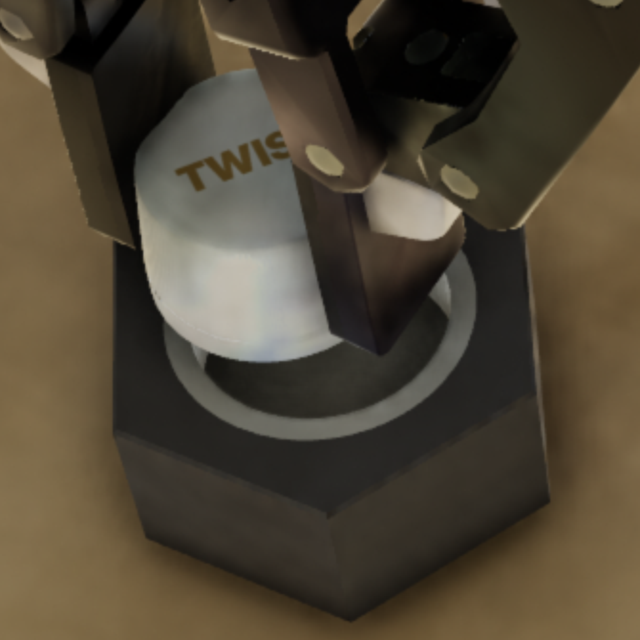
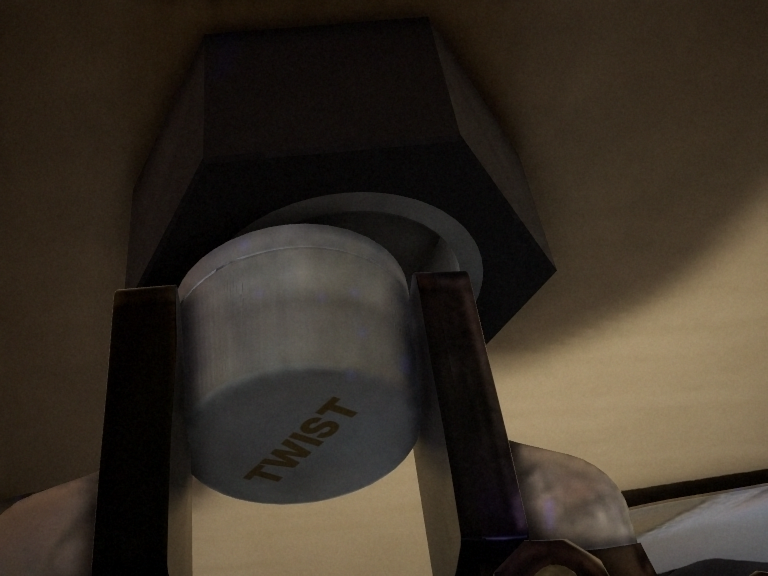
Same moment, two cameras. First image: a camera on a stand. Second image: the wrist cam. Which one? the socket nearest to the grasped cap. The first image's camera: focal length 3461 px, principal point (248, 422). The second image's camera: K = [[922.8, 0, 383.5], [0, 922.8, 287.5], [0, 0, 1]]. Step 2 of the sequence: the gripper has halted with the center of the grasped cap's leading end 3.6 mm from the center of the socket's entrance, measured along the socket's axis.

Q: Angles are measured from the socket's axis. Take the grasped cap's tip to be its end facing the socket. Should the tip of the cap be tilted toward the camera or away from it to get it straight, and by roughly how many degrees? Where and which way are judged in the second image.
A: Toward the camera, 2°

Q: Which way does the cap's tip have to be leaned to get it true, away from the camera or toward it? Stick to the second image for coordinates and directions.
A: Toward

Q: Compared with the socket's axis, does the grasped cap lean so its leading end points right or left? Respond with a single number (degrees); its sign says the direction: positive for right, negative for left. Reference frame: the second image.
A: 0

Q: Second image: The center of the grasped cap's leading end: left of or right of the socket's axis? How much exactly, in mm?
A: 7.3 mm left

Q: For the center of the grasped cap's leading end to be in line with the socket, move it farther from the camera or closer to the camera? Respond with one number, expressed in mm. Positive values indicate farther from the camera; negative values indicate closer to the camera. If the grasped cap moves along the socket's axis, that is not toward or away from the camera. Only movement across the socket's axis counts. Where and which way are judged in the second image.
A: 2.3

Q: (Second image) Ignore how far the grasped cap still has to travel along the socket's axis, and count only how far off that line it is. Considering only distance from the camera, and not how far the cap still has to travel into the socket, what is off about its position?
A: It is too close to the camera
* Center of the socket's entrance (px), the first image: (319, 310)
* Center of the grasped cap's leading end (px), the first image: (274, 261)
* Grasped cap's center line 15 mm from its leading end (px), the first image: (261, 188)
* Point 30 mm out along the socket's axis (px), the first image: (288, 168)
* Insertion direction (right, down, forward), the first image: [0.14, 0.54, 0.83]
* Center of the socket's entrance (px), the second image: (343, 295)
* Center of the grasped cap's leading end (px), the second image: (291, 309)
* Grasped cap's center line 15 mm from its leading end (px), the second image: (299, 398)
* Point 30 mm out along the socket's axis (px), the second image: (366, 484)
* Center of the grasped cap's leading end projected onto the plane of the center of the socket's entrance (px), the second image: (290, 289)
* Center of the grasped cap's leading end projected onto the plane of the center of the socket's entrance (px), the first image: (278, 278)
